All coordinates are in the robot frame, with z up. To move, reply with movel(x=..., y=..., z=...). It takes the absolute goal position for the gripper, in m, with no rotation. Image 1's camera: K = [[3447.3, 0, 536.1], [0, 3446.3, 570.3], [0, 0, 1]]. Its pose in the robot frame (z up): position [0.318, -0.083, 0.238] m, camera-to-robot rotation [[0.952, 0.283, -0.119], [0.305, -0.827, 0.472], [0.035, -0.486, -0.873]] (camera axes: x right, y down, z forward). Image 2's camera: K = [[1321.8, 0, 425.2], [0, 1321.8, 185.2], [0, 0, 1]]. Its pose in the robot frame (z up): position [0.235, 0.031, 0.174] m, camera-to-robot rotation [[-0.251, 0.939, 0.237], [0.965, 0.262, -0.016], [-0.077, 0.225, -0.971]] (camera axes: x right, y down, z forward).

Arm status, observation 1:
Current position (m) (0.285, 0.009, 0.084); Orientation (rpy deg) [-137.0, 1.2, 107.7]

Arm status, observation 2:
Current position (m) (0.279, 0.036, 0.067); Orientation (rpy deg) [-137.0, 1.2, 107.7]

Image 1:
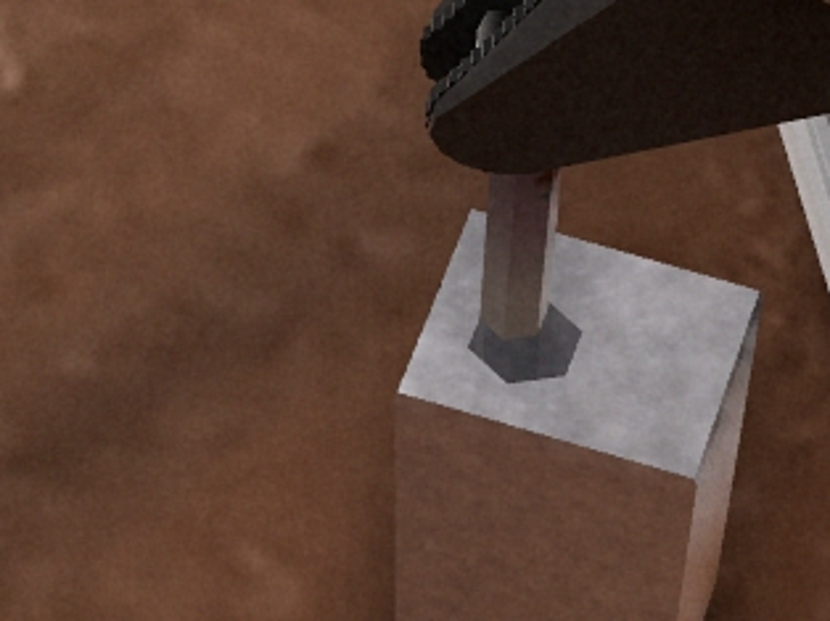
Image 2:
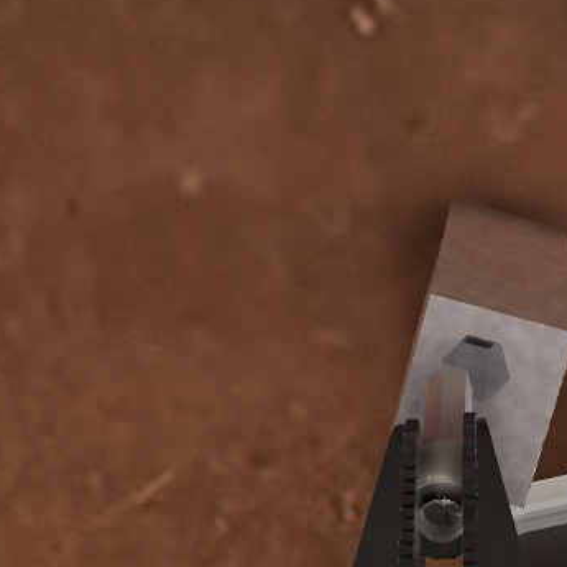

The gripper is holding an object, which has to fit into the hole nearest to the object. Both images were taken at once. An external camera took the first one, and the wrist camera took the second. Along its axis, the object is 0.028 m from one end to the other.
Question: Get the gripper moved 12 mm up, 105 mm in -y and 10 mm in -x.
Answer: movel(x=0.269, y=-0.069, z=0.079)
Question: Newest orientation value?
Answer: [-137.0, 1.2, 107.7]
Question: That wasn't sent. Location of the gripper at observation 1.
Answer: (0.285, 0.009, 0.084)
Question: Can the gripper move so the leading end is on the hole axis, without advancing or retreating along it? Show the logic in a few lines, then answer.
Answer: Now at (0.279, 0.036, 0.067)
Move by (0.000, 0.002, 0.000)
x: 0.279 + 0.000 = 0.279
y: 0.036 + 0.002 = 0.038
z: 0.067 + 0.000 = 0.067
So: movel(x=0.279, y=0.038, z=0.067)
